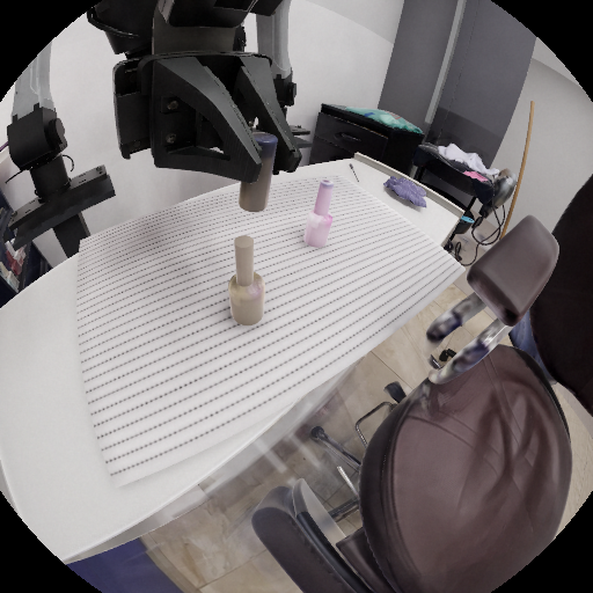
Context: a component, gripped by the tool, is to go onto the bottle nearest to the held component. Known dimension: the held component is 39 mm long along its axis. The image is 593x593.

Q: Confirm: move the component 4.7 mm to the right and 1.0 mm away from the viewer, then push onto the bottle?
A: No. That move goes the wrong way. Tilt the component's top 4 deg to the left and 6 deg away from the viewer, pivoting on its bottom. Move the component 4.7 mm to the left and 1.0 mm away from the viewer. Then guide it straight on.
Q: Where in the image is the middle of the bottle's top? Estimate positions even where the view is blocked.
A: [244, 241]
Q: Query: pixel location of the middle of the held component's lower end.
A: [252, 204]
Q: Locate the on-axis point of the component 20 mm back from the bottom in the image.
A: [257, 171]
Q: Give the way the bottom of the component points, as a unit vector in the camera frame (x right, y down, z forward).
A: [-0.21, 0.55, 0.81]
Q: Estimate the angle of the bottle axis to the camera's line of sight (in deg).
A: 52
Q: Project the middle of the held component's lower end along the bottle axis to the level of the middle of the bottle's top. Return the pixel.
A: [251, 242]
